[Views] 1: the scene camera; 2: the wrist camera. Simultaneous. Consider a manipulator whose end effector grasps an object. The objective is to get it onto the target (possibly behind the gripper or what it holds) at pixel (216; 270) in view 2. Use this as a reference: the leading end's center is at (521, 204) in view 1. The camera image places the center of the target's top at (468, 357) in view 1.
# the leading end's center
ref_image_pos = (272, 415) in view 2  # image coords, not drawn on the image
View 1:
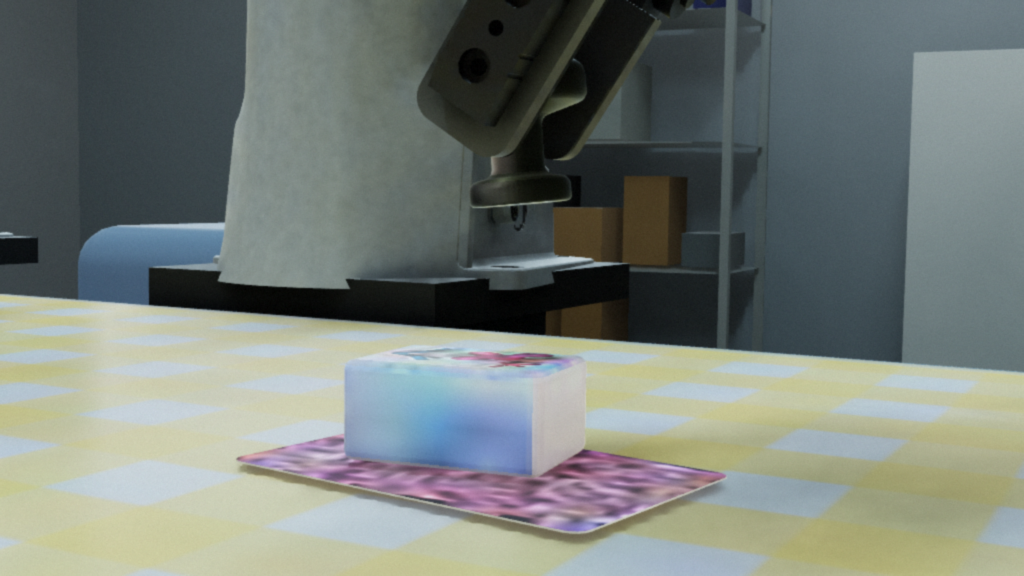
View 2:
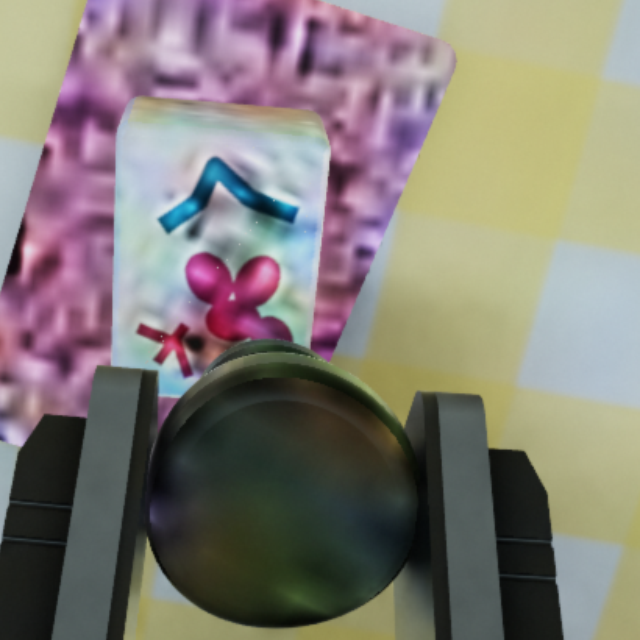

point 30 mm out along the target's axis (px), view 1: (469, 211)
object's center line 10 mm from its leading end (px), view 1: (517, 155)
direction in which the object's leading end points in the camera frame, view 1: [0.08, 1.00, 0.05]
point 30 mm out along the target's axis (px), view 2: (213, 348)
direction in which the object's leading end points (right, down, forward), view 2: [-0.01, -0.25, 0.97]
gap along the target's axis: 31.5 mm
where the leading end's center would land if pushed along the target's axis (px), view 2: (266, 325)
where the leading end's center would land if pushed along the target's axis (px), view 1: (518, 355)
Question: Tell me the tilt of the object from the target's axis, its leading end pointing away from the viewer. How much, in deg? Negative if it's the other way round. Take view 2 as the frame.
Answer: 6
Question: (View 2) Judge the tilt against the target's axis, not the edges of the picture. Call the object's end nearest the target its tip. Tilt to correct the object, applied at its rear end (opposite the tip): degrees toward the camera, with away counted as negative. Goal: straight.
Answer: -6°
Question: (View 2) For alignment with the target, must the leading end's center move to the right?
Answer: no
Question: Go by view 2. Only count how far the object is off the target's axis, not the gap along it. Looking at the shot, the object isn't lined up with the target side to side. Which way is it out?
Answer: Right
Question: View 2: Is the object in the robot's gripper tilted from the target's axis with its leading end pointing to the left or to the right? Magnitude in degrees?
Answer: 0°
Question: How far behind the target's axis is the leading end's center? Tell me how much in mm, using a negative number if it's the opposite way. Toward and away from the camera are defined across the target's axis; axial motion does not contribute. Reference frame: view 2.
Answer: 8.7
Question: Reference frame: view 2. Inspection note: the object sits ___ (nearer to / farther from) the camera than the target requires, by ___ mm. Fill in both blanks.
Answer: Farther from, 8.7 mm
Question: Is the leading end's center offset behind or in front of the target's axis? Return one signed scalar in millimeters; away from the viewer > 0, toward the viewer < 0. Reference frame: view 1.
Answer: 4.3
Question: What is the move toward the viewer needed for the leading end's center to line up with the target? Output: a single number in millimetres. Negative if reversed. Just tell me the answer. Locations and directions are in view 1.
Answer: 4.3
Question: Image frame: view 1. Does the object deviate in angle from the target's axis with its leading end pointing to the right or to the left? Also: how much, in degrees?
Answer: 6° right
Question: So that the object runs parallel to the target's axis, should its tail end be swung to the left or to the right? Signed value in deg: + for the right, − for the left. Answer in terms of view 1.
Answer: 6
